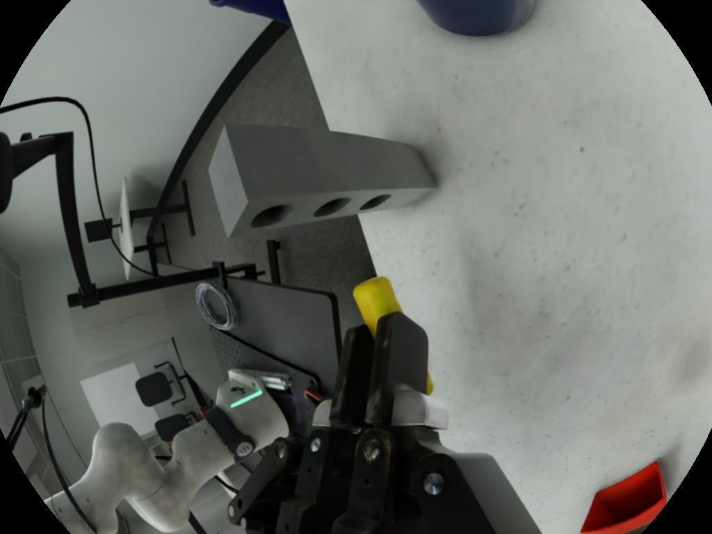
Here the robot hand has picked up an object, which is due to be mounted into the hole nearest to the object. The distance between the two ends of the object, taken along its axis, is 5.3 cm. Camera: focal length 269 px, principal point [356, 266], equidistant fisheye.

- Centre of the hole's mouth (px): [332, 207]
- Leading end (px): [368, 280]
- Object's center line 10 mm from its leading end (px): [379, 305]
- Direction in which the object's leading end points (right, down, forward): [-0.41, -0.91, 0.00]
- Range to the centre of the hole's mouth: 10.7 cm
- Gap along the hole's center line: 32 mm
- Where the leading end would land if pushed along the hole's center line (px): [333, 203]
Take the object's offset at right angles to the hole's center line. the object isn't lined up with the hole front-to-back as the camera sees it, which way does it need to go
back, away from the camera
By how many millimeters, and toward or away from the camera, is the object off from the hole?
4 mm toward the camera.
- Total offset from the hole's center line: 4 mm
